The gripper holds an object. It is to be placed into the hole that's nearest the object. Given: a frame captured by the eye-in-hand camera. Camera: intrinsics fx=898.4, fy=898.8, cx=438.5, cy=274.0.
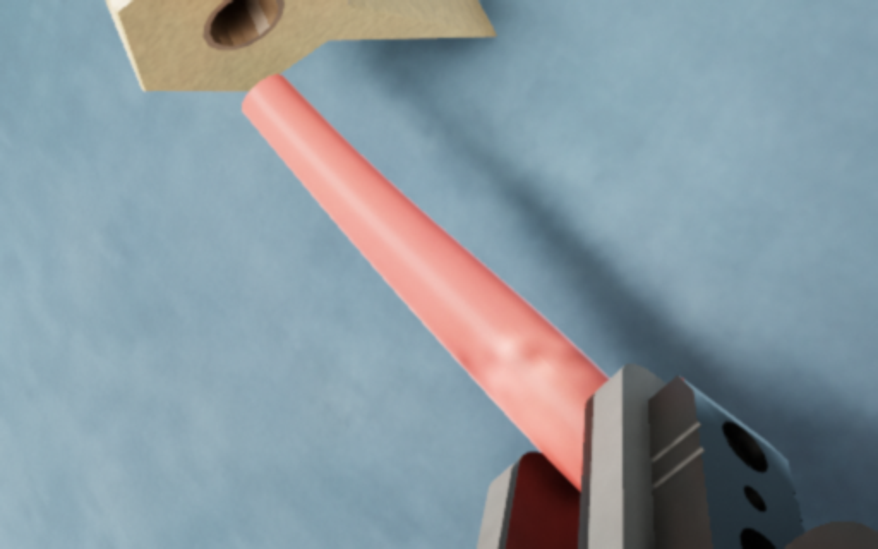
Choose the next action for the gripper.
Tilt the object's back end 16.9 deg left and 4.7 deg towards the camera, pivoting on its leading end. Shift the object 2.0 mm right and 3.4 mm towards the camera. Then guide it straight in.
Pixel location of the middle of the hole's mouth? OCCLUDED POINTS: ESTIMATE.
(244, 20)
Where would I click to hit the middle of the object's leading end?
(263, 94)
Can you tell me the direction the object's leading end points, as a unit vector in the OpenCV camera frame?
[-0.67, -0.72, 0.17]
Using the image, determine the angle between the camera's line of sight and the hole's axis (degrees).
54.6 deg
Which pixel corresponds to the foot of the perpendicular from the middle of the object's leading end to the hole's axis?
(270, 77)
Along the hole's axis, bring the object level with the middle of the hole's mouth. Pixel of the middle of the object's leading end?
(237, 38)
